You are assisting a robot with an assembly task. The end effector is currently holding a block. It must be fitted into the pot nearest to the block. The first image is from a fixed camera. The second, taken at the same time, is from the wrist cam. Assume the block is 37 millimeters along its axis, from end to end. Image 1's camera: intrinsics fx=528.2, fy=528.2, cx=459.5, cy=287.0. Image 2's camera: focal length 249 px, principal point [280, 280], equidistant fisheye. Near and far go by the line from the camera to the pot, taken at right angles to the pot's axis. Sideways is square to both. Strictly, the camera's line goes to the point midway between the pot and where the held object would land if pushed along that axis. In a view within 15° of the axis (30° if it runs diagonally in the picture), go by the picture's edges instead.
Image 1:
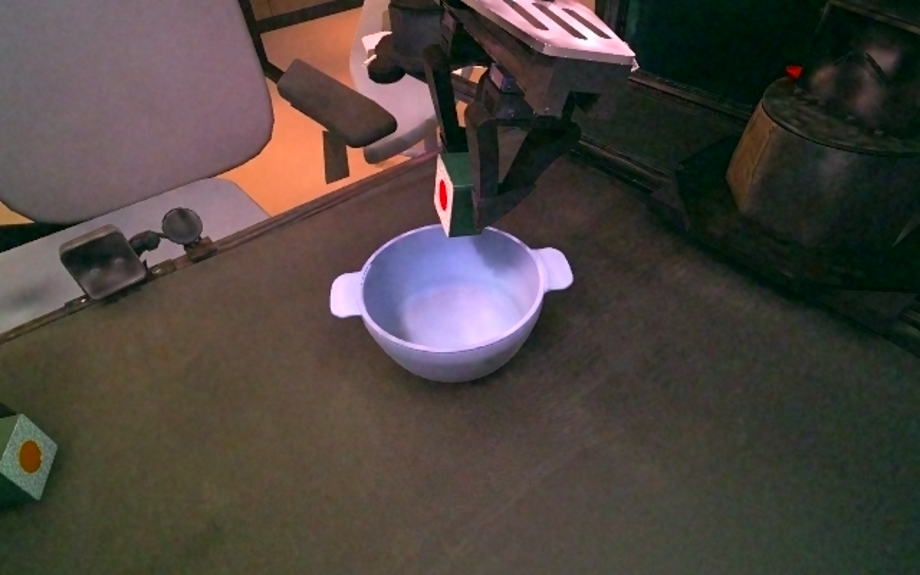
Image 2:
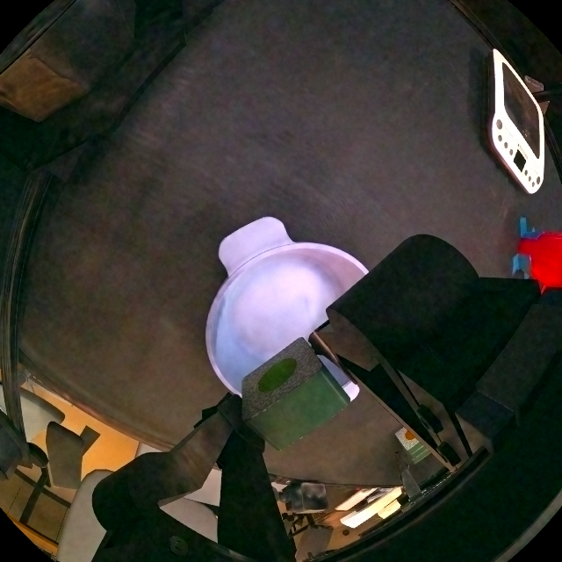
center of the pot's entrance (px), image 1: [449, 279]
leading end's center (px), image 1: [457, 219]
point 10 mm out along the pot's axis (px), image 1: [448, 267]
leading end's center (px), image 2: [283, 372]
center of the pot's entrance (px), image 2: [302, 339]
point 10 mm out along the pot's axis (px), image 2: [306, 347]
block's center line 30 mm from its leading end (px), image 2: [295, 404]
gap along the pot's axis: 34.2 mm
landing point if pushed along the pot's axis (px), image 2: [273, 341]
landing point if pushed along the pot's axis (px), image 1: [460, 261]
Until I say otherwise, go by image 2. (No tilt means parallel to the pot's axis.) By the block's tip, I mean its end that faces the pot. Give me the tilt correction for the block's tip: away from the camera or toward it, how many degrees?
Toward the camera, 9.2°
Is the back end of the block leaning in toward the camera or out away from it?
toward
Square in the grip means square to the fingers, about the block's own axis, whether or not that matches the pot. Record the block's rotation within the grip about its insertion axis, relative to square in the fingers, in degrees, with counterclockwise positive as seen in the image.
-3.2°
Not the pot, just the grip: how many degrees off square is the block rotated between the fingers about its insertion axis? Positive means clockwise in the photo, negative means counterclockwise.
3.2°
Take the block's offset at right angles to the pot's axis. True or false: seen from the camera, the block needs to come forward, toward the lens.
False
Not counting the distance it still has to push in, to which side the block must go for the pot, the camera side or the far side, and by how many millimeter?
To the far side, 7.3 mm.
